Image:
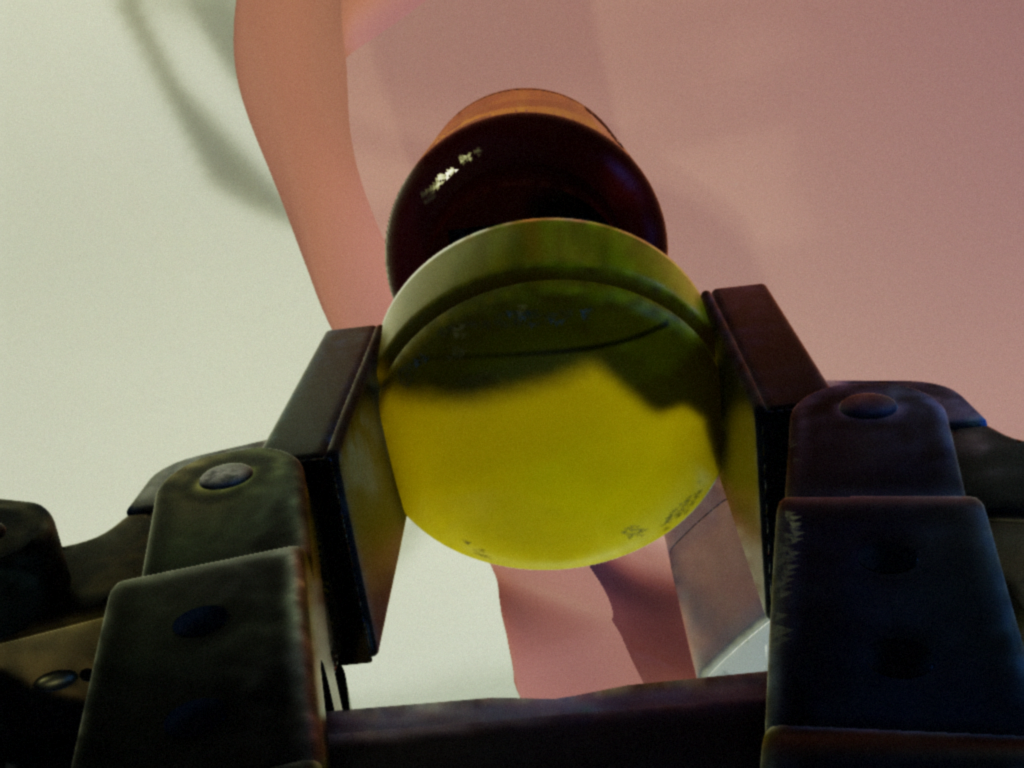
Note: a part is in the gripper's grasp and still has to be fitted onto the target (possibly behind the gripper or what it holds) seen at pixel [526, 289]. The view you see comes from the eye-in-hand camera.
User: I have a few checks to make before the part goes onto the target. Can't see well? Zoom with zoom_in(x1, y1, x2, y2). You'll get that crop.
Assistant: zoom_in(250, 20, 760, 530)
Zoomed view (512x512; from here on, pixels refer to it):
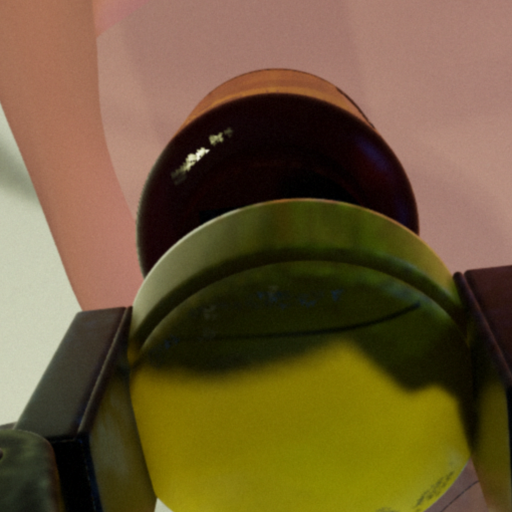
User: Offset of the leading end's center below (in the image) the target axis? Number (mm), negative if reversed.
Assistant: 0.3
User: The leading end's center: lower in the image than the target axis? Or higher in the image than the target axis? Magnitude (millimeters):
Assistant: 0.3 mm lower
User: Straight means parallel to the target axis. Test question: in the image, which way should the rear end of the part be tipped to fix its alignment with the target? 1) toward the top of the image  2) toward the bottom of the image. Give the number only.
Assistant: 1
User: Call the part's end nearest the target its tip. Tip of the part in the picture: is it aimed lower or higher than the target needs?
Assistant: higher
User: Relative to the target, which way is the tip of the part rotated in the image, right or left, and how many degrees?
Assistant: Left, 3 degrees
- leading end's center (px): (296, 349)
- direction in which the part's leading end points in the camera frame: [-0.04, -0.59, 0.80]
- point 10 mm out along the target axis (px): (277, 286)
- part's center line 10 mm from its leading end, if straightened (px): (298, 374)
